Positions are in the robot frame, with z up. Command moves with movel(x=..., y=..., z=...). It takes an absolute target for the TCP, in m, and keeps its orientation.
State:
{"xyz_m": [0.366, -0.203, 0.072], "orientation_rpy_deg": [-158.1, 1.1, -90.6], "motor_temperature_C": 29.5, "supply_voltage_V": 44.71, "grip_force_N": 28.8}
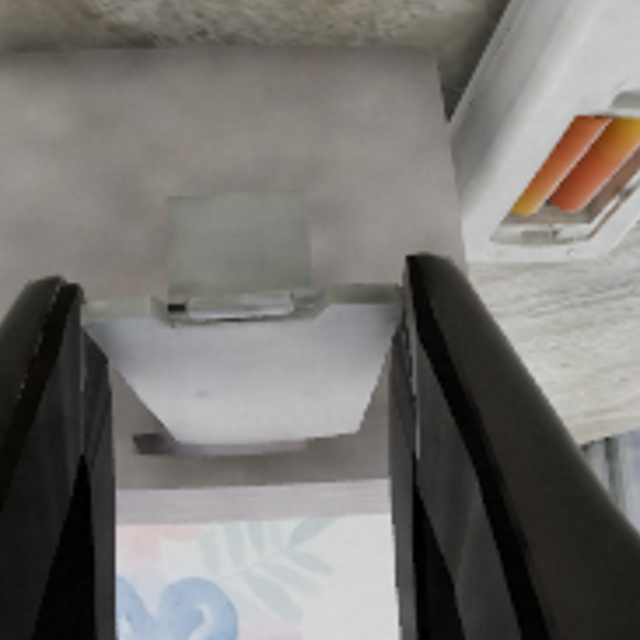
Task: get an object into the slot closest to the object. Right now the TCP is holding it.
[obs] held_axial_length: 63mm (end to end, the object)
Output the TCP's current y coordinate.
-0.203 m
